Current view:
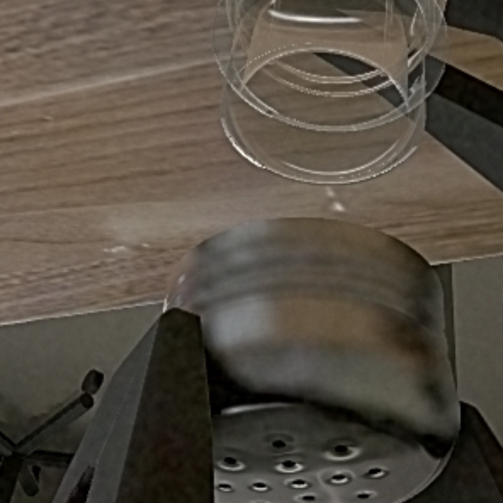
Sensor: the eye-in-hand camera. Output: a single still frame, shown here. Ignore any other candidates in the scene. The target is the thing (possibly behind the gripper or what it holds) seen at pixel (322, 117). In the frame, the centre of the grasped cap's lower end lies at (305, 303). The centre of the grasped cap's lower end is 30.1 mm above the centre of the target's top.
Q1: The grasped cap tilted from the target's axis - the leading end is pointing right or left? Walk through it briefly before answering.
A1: Leading end at (305, 303)
20 mm back along its center line: (299, 468)
If it were straight, that would be at (288, 468)
The difference has a component of 11.0 px right
At about 9.62 px/mm, that's 11.0 / 9.62 = 1.1 mm
Its tail end leans asin(1.1 / 20) = 3° that way, so its leading end points left
Answer: Left

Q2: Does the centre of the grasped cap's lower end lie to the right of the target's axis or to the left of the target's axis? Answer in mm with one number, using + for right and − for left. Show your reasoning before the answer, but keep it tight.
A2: Leading end at (305, 303), target at (322, 117)
Gap along the axis ≈ 30.1 mm
Pushed straight on, it lands at (323, 126)
Its miss has a component of 1.8 px right
Scale that way ≈ 6.86 px/mm
Offset = 1.8 / 6.86 = 0.3 mm
Answer: 0.3

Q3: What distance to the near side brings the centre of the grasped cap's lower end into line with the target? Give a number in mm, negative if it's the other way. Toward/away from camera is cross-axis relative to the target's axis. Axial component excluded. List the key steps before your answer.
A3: Leading end at (305, 303), target at (322, 117)
Gap along the axis ≈ 30.1 mm
Pushed straight on, it lands at (323, 126)
Its miss has a component of 8.7 px to the far side
Scale that way ≈ 4.84 px/mm
Offset = 8.7 / 4.84 = 1.8 mm
Answer: 1.8

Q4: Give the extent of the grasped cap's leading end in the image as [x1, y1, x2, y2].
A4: [166, 215, 442, 374]

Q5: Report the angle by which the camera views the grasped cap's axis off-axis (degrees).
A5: 57°
